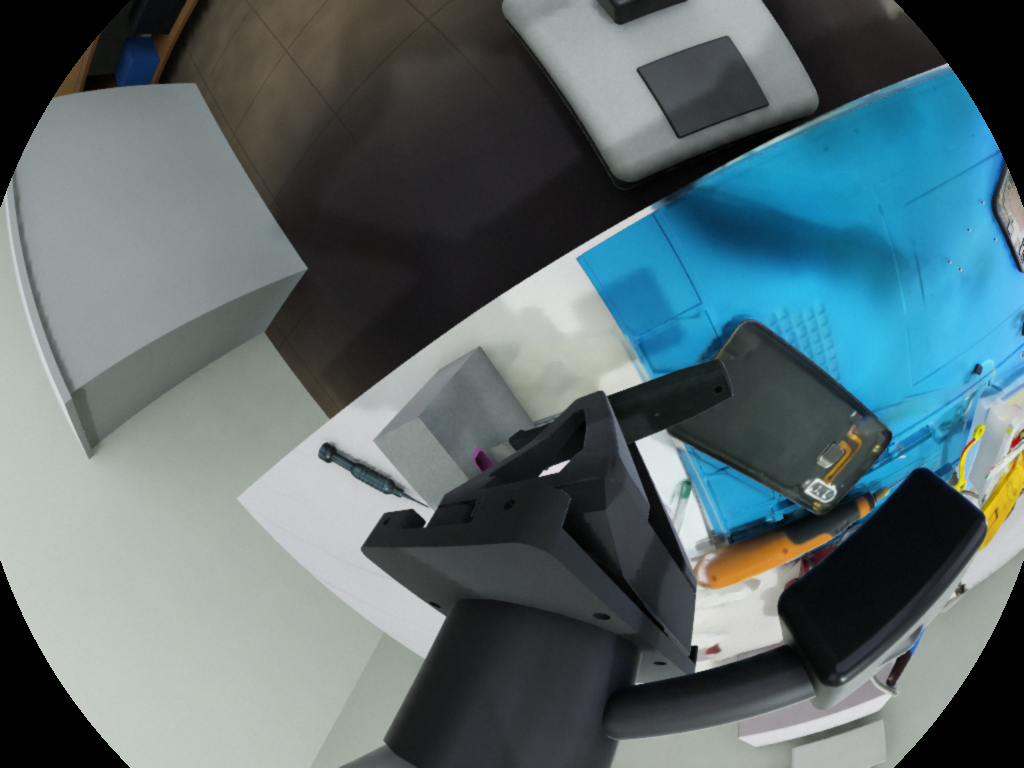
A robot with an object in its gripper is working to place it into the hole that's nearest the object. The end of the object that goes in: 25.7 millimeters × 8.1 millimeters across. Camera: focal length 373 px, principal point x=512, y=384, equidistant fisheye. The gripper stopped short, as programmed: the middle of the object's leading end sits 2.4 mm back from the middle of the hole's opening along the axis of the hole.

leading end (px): x=498, y=462
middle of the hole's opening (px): x=492, y=474
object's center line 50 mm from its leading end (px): x=582, y=434
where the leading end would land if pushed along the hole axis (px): x=494, y=464

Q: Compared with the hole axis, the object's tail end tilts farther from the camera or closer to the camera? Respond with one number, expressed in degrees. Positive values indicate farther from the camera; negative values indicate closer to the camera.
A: -1

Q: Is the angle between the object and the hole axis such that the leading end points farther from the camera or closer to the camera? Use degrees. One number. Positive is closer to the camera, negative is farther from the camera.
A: -1

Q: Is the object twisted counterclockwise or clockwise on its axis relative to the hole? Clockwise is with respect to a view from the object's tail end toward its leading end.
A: counterclockwise

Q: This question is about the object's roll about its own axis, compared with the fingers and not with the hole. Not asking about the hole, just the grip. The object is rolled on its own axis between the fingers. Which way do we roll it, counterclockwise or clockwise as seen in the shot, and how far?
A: Clockwise, 6°

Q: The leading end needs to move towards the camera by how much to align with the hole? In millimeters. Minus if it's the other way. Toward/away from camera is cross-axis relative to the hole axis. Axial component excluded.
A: 4

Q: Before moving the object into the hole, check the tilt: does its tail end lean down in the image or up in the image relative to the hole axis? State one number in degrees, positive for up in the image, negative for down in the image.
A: -1
